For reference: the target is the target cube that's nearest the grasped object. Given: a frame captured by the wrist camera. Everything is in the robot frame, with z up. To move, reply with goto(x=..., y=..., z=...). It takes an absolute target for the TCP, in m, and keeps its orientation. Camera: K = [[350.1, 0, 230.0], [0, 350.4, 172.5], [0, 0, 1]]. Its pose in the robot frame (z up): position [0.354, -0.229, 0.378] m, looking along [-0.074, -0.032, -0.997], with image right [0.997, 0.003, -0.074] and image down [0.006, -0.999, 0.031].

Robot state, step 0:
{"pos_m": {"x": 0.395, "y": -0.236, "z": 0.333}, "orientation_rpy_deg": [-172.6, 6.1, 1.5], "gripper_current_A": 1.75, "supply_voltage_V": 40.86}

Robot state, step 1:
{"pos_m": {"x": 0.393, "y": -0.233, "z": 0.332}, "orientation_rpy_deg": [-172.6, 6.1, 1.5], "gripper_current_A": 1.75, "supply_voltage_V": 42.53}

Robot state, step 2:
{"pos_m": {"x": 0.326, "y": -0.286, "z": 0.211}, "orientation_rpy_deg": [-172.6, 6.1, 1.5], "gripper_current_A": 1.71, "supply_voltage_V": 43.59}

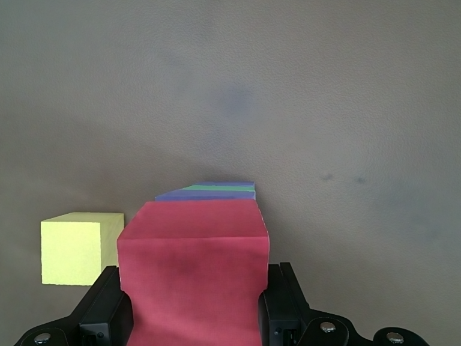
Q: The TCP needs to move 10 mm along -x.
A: goto(x=0.316, y=-0.286, z=0.211)
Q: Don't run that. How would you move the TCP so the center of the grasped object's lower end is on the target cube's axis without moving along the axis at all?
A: goto(x=0.326, y=-0.286, z=0.211)
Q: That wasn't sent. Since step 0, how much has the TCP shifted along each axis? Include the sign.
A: {"x": -0.069, "y": -0.050, "z": -0.122}
